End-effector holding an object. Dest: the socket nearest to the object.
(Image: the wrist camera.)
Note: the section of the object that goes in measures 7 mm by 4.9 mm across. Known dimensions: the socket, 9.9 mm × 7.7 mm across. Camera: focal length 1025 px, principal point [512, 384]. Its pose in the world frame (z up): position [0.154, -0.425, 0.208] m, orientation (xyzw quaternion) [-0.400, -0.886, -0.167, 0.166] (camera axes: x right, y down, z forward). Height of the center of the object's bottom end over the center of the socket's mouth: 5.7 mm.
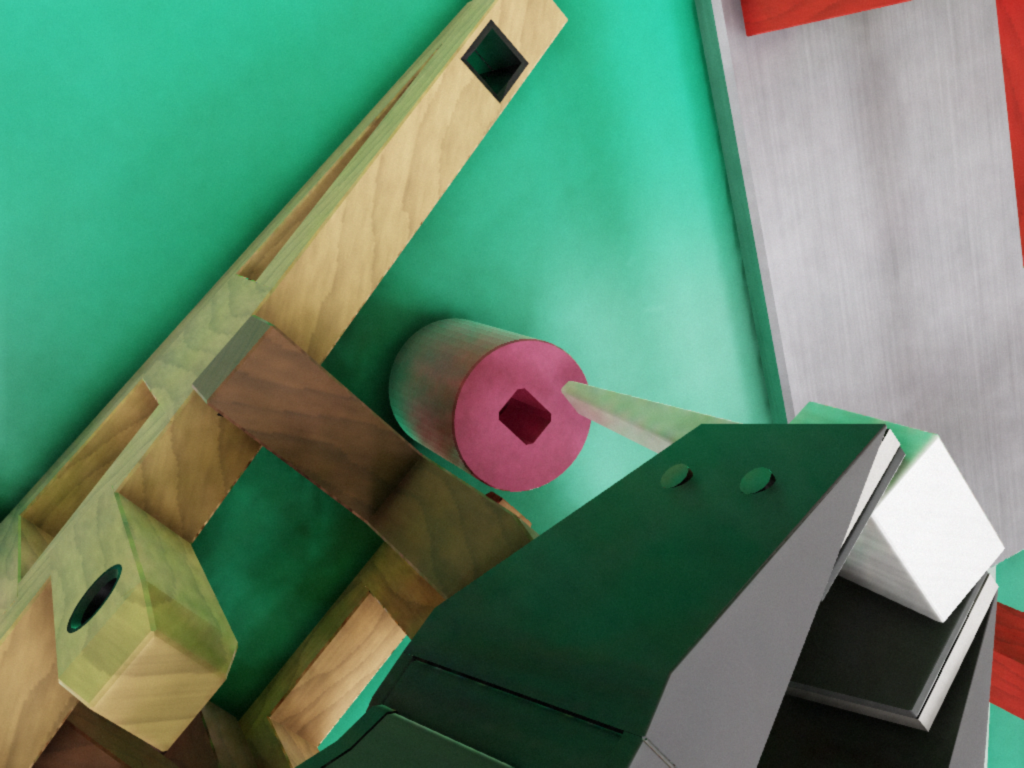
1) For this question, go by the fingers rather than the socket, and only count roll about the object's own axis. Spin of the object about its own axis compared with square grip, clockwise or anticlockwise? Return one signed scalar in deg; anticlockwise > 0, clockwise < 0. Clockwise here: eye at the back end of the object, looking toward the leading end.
-2

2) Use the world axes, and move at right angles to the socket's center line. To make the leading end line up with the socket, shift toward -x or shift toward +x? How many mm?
+x, 8.1 mm

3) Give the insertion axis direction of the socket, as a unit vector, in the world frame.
[0.00, 0.00, -1.00]

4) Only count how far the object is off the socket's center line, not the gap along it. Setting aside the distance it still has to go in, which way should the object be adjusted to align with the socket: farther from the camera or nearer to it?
Nearer

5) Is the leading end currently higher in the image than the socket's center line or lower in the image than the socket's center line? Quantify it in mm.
higher, 6.9 mm

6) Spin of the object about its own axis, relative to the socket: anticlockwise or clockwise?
clockwise
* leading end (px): [573, 396]
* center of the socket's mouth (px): [525, 416]
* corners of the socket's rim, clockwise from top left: [521, 384], [554, 416], [529, 448], [495, 416]
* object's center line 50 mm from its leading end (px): [741, 458]
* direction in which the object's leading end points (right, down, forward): [-0.43, -0.16, 0.89]
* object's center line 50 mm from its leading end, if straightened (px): [741, 457]
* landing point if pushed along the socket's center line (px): [559, 391]
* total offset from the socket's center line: 8.4 mm
